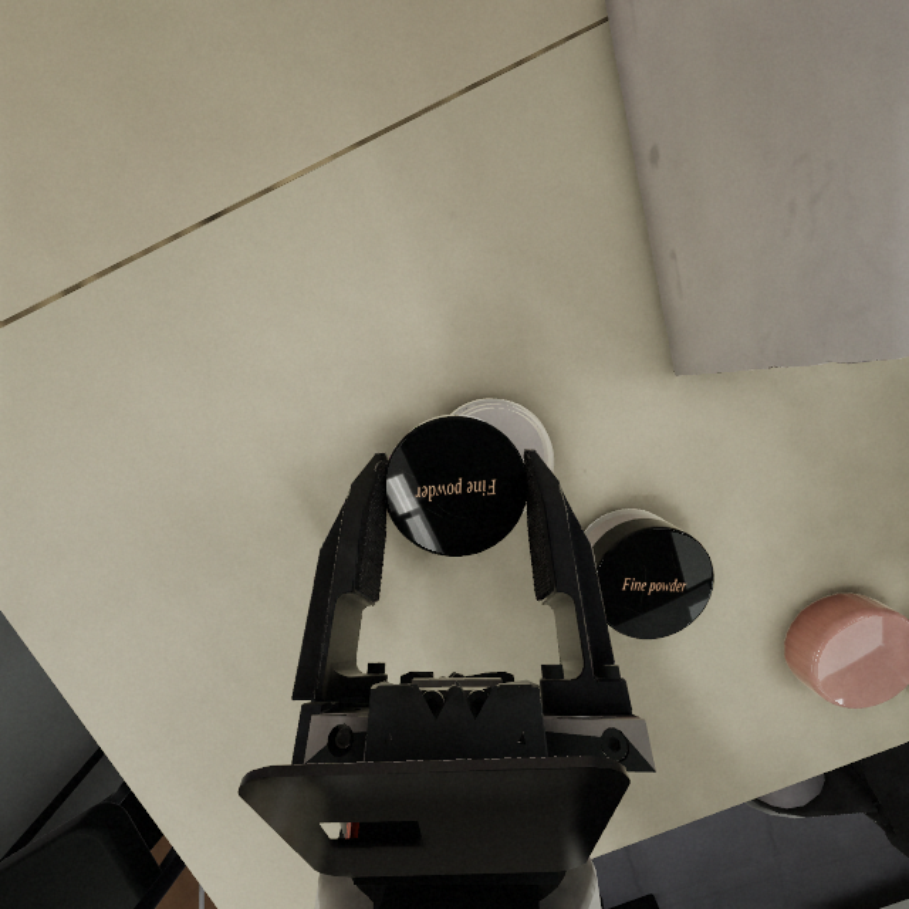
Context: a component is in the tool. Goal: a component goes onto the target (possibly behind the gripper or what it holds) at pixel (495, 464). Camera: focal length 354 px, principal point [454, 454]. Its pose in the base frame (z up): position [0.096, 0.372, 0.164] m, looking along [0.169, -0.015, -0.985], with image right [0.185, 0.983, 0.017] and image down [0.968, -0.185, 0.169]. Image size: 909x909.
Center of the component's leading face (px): [455, 481]
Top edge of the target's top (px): [496, 403]
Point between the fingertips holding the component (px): [454, 454]
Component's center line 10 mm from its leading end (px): [455, 488]
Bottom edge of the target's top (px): [493, 521]
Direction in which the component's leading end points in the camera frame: [-0.01, -0.16, 0.99]
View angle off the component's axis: 14°

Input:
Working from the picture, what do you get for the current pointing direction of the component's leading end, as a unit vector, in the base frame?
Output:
[0.01, 0.00, -1.00]

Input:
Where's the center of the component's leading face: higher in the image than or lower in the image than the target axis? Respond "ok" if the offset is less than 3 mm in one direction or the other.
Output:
Lower

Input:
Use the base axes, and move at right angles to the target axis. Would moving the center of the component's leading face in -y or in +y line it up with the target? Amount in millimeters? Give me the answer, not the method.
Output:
+y, 17 mm

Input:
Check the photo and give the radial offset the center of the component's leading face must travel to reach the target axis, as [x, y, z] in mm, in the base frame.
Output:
[-2.5, 17.0, 0.0]

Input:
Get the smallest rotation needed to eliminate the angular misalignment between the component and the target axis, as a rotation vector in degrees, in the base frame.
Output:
[0, 0, 0]
